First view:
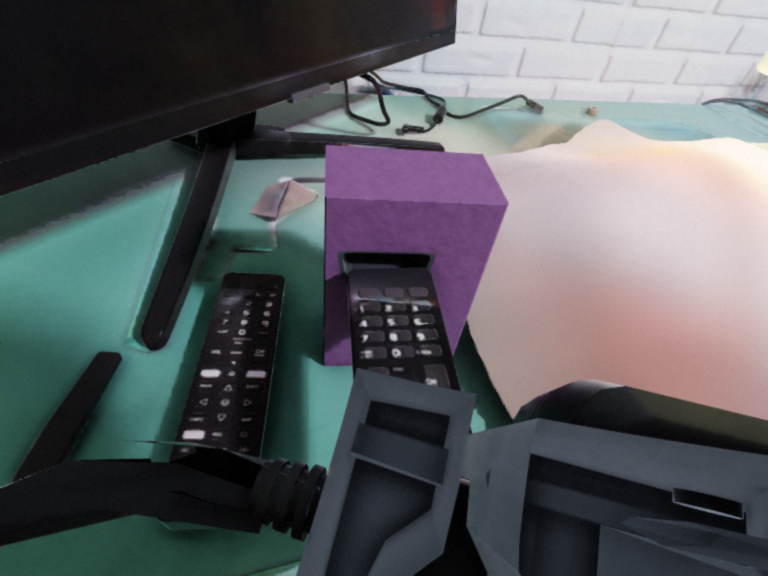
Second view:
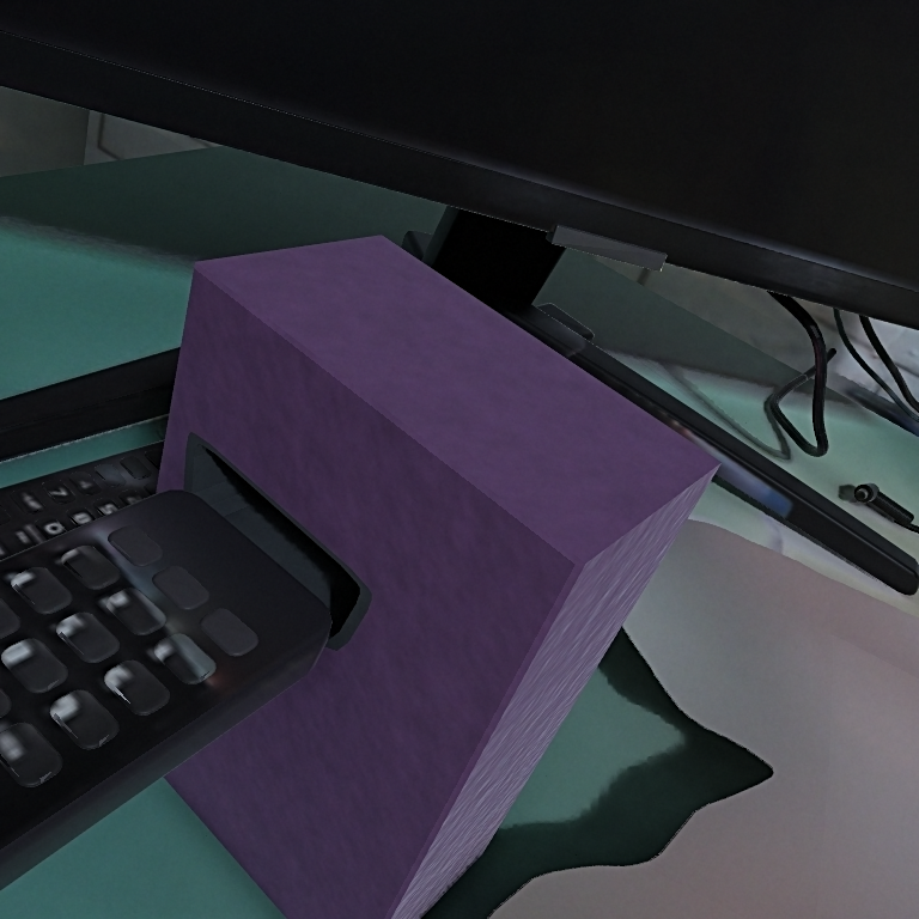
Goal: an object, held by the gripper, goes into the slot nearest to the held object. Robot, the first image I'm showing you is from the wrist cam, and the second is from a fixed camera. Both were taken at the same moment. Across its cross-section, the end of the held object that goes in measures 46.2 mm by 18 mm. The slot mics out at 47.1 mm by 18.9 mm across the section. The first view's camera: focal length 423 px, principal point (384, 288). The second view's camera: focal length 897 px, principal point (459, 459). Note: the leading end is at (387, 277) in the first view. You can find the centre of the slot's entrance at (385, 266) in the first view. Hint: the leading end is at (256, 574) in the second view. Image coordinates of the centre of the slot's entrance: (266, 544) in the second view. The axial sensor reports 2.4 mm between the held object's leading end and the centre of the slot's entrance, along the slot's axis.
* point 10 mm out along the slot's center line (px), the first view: (387, 279)
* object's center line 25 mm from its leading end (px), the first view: (393, 312)
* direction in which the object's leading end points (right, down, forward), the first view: [-0.11, -0.74, 0.67]
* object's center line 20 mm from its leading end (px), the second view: (170, 622)
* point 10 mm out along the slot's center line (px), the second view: (225, 563)
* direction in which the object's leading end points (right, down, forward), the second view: [0.60, -0.33, 0.73]
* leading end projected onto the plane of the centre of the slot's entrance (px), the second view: (265, 570)
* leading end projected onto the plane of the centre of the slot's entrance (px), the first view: (387, 274)

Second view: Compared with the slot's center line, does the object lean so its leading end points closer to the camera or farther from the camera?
closer

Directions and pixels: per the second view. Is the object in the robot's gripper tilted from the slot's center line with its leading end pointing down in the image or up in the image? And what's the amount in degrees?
3° up

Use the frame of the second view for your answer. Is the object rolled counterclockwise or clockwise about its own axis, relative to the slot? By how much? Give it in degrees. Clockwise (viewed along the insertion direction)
2° counterclockwise

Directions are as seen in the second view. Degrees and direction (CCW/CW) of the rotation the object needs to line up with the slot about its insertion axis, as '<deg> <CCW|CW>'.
2 CW

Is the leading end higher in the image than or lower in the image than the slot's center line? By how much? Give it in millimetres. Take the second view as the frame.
4.5 mm lower

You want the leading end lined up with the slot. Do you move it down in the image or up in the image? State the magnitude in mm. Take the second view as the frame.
4.5 mm up

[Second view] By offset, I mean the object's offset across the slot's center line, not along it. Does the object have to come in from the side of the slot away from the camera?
Yes

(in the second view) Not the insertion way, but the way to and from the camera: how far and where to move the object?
3.9 mm closer to the camera
